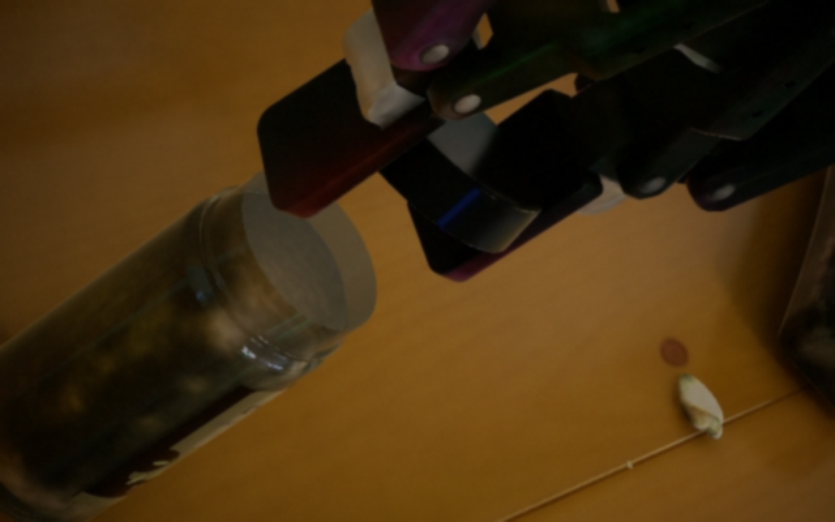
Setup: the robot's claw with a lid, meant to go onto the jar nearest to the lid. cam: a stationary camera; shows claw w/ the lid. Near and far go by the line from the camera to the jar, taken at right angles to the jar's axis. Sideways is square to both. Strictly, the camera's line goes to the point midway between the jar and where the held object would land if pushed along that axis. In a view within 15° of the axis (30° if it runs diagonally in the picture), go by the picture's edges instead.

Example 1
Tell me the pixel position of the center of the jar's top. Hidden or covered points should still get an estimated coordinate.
x=310, y=248
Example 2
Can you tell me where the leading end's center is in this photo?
x=420, y=169
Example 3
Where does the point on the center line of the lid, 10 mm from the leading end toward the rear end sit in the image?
x=456, y=131
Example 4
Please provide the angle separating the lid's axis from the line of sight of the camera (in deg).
74°
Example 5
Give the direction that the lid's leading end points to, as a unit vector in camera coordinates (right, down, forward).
[-0.66, 0.69, 0.30]
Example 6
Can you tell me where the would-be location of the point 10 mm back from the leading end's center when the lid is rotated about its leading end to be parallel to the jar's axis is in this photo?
x=458, y=142
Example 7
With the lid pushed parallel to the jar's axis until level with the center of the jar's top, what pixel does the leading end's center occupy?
x=304, y=250
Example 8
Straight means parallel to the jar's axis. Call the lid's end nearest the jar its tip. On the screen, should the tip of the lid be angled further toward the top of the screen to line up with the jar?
Yes
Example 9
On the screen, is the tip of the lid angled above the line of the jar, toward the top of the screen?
No
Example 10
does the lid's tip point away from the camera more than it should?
no
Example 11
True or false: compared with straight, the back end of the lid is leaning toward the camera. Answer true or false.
false
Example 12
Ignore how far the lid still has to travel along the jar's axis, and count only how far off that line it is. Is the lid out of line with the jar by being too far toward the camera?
Yes
